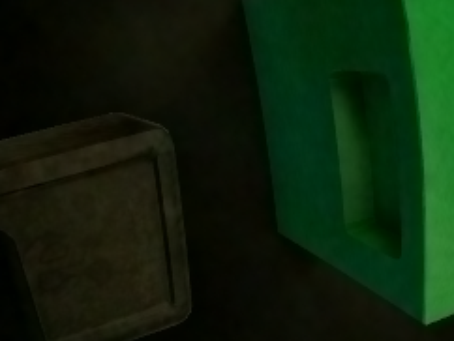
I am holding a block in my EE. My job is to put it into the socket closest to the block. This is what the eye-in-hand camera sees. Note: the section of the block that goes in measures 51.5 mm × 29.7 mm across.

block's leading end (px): (163, 210)
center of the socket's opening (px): (366, 161)
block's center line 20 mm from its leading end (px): (92, 231)
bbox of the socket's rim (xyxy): [327, 68, 401, 262]
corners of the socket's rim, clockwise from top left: (327, 68), (388, 72), (401, 262), (345, 233)
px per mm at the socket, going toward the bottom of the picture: 3.4
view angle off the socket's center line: 58 degrees
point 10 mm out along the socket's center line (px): (339, 168)
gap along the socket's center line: 66.4 mm
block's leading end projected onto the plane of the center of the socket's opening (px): (376, 158)
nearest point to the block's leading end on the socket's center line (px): (159, 212)
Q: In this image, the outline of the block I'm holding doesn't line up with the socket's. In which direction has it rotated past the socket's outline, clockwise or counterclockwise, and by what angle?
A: Clockwise, 5°.
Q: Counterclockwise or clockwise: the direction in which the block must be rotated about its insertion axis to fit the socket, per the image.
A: counterclockwise
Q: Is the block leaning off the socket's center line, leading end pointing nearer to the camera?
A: no
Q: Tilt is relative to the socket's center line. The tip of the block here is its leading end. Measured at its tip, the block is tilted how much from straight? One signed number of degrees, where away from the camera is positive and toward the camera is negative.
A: +9°
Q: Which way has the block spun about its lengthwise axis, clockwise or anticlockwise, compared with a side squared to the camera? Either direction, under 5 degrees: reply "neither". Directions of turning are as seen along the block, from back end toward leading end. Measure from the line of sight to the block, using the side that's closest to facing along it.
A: clockwise
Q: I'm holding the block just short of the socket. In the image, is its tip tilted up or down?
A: Up
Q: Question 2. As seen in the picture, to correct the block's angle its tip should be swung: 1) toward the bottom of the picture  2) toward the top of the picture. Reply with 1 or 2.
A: 1
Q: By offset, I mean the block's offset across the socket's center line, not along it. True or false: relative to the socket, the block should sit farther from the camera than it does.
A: True
